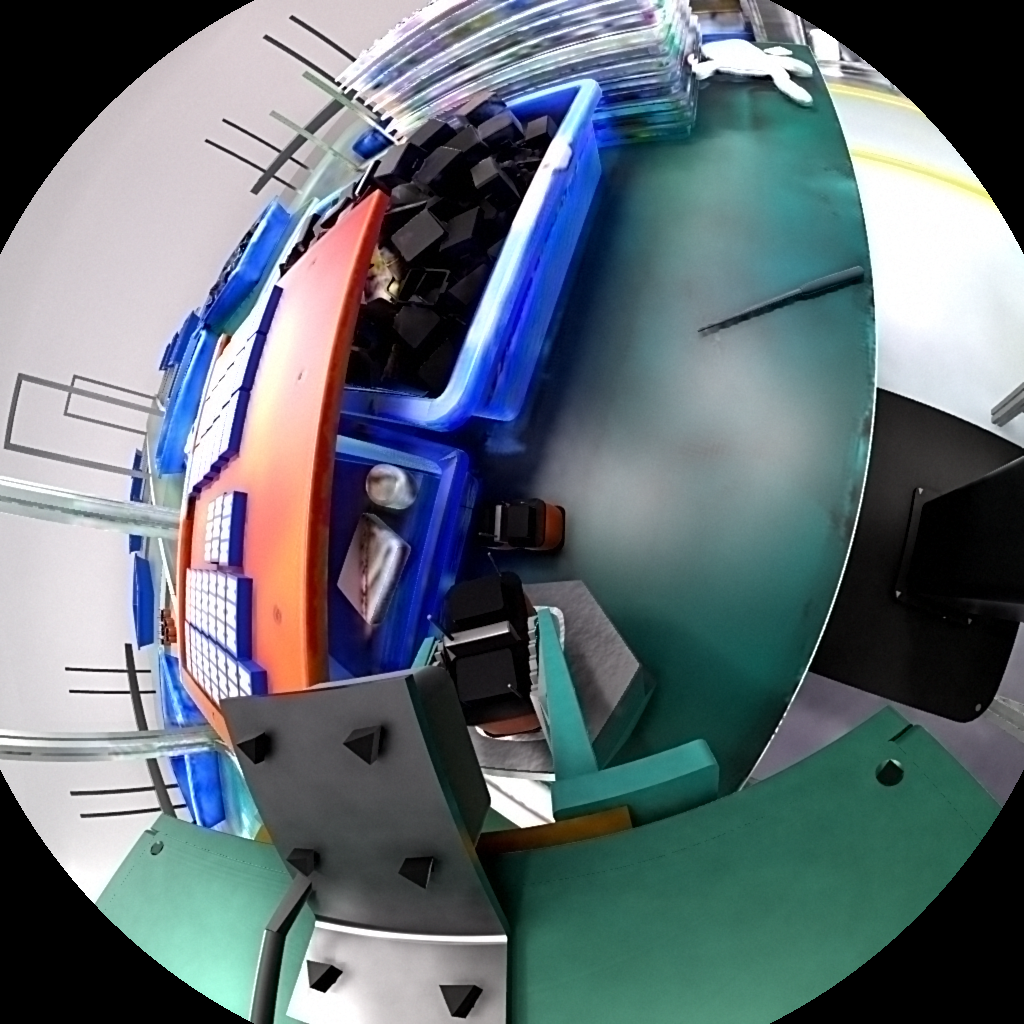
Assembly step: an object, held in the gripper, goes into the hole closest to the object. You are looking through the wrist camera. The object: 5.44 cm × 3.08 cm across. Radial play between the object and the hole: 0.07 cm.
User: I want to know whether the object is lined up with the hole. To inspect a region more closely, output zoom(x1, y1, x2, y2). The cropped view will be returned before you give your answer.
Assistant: zoom(340, 570, 600, 830)
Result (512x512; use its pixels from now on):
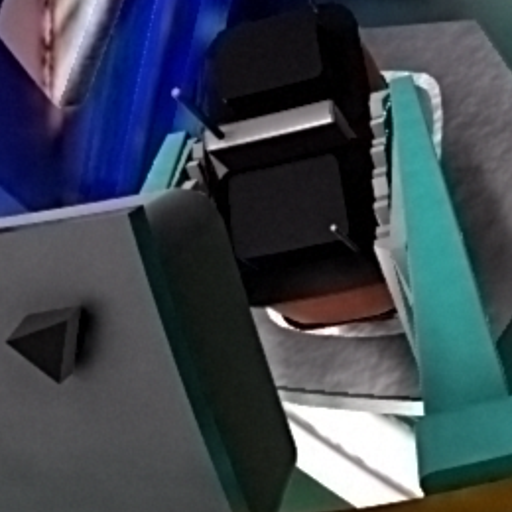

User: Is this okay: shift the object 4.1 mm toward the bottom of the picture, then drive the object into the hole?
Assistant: No. That move goes the wrong way. Swing the object's rear end 3° to the left and 3° toward the top of the picture, pivoting on its leading end. Turn it 15° clockwise, as seen from its rear end. Shift the object 4.1 mm toward the top of the picture. Then slide it straight in.

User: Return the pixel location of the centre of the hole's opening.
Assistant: [356, 196]

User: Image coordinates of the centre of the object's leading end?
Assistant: [338, 196]

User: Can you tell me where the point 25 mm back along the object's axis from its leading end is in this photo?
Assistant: [300, 154]

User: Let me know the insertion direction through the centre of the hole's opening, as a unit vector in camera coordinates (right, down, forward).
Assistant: [0.31, 0.66, 0.69]

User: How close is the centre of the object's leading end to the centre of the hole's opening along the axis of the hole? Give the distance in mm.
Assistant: 11.5 mm

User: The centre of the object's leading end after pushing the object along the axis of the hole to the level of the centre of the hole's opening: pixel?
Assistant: [355, 214]

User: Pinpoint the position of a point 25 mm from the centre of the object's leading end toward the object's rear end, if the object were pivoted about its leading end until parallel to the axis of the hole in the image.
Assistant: [293, 147]
